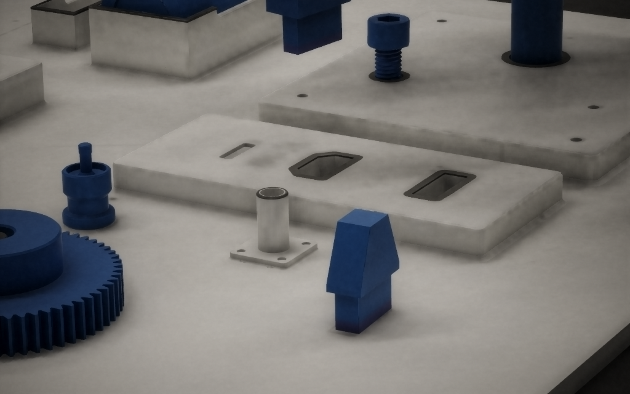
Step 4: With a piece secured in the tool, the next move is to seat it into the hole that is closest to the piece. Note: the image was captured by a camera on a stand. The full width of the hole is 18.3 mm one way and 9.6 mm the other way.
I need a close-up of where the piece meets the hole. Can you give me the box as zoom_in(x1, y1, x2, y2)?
zoom_in(200, 10, 450, 260)
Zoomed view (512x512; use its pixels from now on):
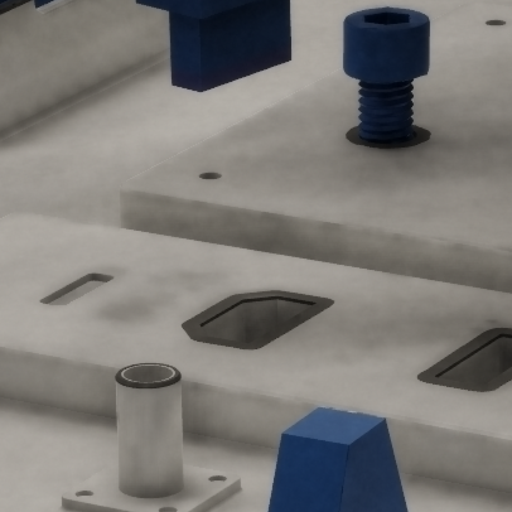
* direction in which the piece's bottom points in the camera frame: [0.02, 0.93, 0.37]
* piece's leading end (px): [225, 71]

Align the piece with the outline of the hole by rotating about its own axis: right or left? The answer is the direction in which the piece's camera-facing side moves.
right

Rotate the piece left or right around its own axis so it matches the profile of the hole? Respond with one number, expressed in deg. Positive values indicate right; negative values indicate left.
14
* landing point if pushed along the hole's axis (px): [230, 310]
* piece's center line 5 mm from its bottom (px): [224, 35]
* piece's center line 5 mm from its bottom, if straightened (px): [224, 35]

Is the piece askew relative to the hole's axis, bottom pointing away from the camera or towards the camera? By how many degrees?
away, 1°

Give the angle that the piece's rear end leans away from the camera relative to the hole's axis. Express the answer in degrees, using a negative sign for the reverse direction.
-1

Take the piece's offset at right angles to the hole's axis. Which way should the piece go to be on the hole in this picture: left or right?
right

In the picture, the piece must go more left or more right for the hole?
More right

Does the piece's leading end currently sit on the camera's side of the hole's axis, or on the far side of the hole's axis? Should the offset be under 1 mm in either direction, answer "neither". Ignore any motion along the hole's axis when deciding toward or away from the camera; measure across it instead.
far side
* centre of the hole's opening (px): [251, 317]
